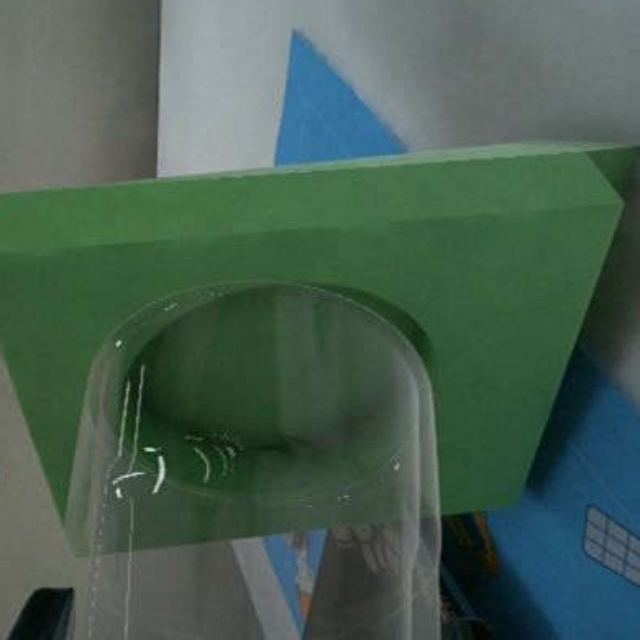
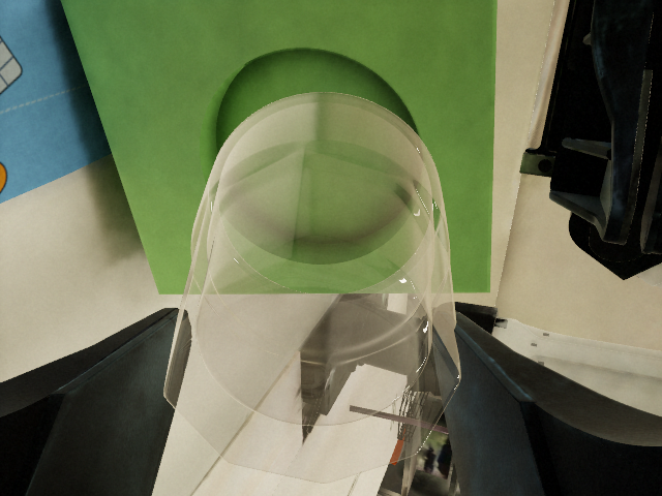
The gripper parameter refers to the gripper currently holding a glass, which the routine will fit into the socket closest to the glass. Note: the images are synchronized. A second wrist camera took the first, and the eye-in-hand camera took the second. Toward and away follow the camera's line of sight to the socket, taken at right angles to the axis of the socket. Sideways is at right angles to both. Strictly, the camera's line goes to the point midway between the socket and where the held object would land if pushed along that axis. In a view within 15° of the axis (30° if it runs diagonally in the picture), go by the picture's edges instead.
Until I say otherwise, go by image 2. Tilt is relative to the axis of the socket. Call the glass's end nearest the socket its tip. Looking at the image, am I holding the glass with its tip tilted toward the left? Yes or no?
Yes
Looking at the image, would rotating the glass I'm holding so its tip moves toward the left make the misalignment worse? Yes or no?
Yes
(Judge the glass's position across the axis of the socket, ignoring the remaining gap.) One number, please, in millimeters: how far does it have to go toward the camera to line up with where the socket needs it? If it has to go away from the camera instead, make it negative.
+6.2 mm
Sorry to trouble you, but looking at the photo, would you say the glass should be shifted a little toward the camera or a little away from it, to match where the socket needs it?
toward
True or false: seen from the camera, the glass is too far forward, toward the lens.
False
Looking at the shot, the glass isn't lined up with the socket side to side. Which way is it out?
Right
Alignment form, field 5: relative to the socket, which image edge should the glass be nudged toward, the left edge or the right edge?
Left edge
